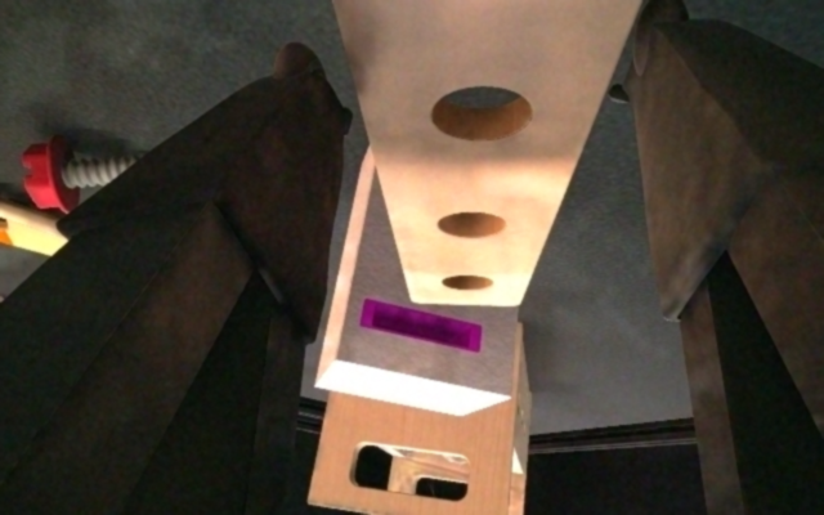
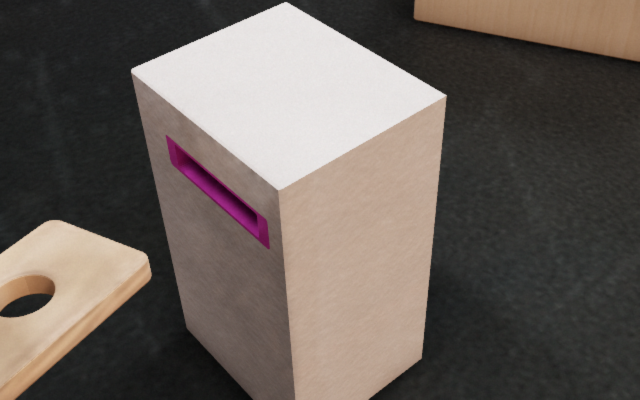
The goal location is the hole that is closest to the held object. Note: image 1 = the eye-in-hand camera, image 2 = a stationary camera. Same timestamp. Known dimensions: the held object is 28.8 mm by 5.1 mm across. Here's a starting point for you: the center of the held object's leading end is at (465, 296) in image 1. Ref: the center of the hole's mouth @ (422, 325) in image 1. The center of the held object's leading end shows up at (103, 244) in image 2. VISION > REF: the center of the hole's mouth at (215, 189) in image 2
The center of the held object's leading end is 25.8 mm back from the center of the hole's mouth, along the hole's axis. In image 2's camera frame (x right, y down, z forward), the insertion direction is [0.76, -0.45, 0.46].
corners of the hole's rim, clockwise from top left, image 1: (375, 303), (471, 325), (468, 347), (371, 326)
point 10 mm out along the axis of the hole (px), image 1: (432, 317)
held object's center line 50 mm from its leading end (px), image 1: (470, 227)
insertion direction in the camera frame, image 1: [-0.27, 0.35, 0.90]
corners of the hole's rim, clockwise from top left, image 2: (174, 144), (256, 214), (259, 239), (178, 168)
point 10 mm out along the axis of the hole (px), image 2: (176, 210)
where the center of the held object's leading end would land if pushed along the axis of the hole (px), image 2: (206, 189)
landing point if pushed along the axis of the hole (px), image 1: (436, 321)
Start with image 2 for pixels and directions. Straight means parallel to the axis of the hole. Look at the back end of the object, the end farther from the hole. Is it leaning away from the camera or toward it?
Toward it
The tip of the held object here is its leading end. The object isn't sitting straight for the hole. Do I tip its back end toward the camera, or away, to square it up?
Away
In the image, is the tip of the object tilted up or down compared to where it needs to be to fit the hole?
up
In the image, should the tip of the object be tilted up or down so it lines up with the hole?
down
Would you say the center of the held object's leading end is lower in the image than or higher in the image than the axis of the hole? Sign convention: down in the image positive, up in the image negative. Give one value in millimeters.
-1
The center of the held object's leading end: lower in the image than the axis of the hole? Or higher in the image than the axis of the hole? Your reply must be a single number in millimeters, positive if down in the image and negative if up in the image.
-1
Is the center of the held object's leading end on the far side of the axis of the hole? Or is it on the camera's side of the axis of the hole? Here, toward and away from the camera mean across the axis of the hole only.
far side
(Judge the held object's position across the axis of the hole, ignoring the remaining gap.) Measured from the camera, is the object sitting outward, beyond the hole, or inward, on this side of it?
Outward
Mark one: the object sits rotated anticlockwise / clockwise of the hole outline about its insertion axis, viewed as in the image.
anticlockwise
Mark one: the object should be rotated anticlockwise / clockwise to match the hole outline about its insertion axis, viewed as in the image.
clockwise
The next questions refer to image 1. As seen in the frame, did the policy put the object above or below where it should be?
Above
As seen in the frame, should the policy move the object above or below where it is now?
Below
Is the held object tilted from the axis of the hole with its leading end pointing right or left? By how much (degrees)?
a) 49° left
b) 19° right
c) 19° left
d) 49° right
b
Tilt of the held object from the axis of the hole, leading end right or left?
right
